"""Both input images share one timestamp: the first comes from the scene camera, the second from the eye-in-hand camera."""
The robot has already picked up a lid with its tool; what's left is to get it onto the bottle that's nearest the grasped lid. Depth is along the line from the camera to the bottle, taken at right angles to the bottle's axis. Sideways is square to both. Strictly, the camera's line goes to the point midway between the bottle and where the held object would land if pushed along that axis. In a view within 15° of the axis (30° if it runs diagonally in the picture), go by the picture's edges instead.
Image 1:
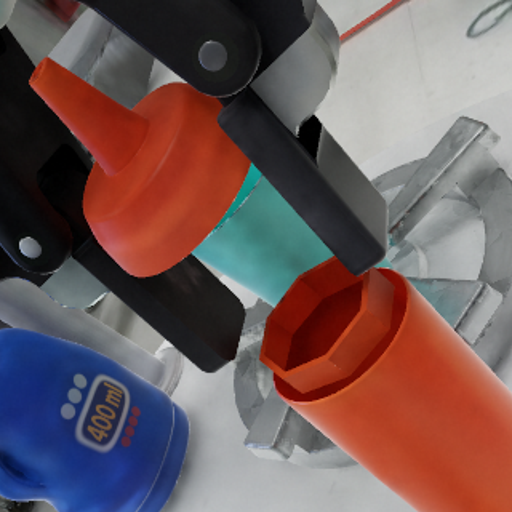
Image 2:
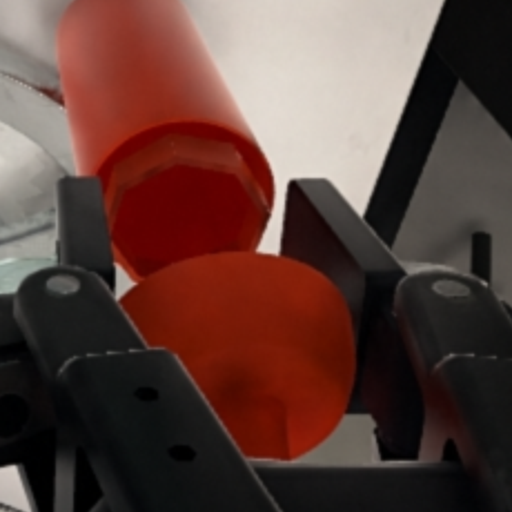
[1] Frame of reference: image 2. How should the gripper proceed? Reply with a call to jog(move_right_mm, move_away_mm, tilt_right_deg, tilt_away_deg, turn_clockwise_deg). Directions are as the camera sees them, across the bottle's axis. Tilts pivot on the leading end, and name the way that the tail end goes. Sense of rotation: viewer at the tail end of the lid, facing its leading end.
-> jog(-1.4, 5.0, 1, -8, 0)

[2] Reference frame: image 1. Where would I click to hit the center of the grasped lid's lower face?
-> (184,193)

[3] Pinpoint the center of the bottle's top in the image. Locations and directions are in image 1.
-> (311,314)

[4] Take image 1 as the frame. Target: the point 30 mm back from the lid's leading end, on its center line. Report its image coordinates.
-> (45,88)

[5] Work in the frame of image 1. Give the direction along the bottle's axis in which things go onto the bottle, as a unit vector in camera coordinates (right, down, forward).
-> [0.74, 0.49, 0.46]

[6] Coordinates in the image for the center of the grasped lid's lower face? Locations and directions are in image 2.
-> (221,339)

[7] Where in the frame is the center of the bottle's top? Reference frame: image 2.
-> (185,227)

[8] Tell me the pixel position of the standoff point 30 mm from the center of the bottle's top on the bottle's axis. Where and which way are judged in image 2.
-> (212,345)

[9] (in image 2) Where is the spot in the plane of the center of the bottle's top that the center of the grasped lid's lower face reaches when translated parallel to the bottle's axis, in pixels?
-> (187,202)

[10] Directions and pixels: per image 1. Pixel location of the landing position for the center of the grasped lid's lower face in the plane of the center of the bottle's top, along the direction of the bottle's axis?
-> (310,297)
